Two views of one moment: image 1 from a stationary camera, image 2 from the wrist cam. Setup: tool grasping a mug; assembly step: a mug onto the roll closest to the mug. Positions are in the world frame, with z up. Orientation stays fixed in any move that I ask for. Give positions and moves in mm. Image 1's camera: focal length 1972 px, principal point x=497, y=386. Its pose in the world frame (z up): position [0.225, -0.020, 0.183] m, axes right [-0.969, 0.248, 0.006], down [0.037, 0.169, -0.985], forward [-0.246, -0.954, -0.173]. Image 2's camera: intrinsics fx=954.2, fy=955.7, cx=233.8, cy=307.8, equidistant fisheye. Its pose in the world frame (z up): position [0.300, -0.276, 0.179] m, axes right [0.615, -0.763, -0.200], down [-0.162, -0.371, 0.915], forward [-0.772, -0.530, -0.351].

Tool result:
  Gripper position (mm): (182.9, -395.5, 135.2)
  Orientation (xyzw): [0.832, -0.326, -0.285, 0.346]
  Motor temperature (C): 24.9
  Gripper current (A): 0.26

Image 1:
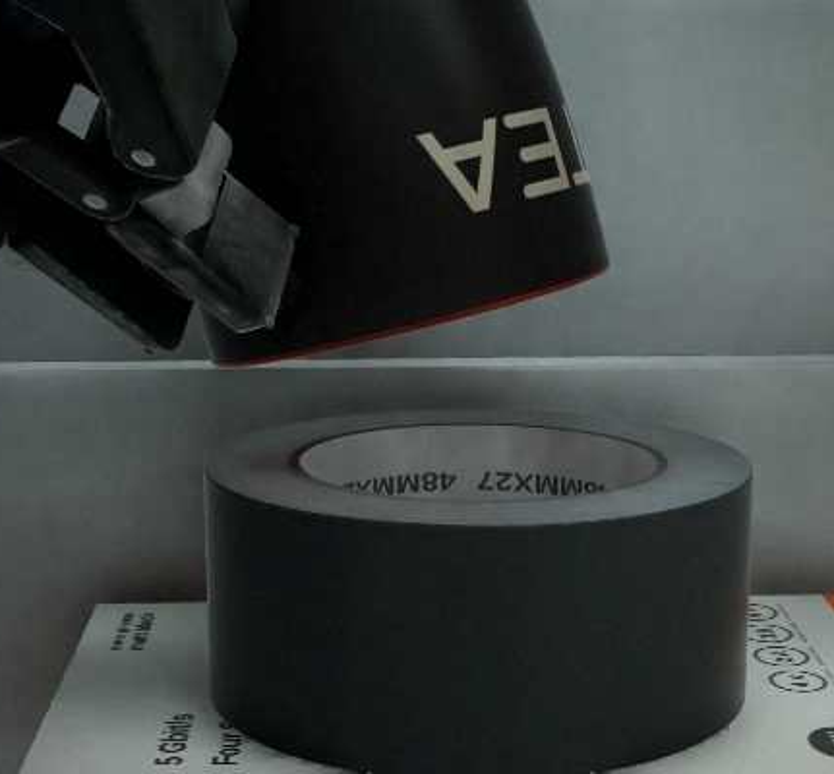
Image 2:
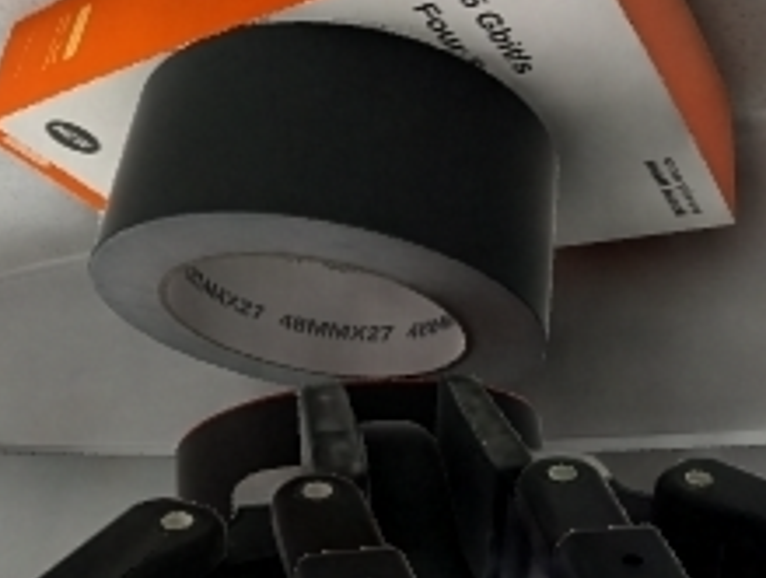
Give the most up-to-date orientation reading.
[0.832, -0.326, -0.285, 0.346]

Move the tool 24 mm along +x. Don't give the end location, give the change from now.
(24.0, 0.0, 0.0)
